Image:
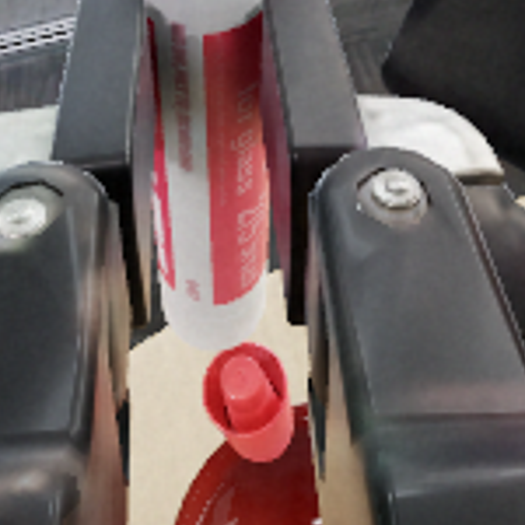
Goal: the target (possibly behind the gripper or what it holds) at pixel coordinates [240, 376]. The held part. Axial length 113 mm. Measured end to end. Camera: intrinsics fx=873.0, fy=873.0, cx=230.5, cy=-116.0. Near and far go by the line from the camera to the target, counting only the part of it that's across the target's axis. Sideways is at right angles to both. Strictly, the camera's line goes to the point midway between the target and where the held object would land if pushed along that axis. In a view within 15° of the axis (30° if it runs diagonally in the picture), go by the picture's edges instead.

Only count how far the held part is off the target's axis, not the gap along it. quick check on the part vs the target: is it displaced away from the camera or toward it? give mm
toward the camera, 3.6 mm

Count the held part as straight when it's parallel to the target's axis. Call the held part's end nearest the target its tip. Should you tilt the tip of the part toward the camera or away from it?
toward

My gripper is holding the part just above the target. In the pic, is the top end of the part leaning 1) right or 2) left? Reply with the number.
1

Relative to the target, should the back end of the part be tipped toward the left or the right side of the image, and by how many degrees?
Toward the left side, 9 degrees

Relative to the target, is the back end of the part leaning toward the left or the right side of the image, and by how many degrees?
Toward the right side, 9 degrees
